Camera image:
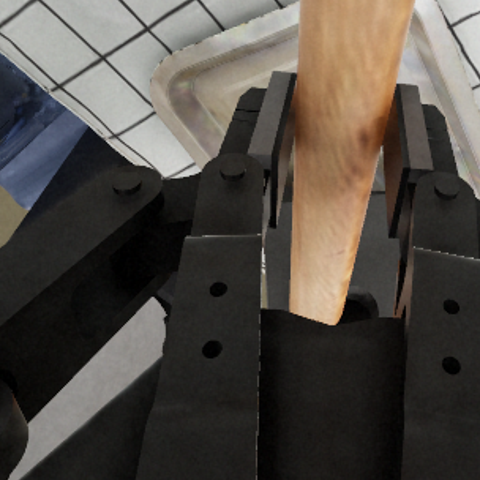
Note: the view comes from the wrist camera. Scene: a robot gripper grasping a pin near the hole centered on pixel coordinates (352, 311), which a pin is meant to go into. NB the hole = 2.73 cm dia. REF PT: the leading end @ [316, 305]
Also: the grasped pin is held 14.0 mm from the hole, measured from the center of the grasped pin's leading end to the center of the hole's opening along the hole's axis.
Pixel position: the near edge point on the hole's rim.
[345, 339]
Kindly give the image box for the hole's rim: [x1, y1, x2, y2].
[326, 285, 378, 340]
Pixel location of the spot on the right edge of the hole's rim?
[378, 319]
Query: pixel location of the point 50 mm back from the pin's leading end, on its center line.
[322, 262]
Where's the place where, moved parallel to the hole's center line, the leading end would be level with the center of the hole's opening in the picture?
[314, 315]
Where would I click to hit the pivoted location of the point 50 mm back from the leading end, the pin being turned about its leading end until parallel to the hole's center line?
[324, 261]
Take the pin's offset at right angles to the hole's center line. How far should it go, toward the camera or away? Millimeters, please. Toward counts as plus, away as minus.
-6.9 mm
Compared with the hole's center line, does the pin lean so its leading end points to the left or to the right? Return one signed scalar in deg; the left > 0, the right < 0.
-1
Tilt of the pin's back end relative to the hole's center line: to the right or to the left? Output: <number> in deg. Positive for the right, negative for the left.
-1
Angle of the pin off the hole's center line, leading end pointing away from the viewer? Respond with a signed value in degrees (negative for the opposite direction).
1
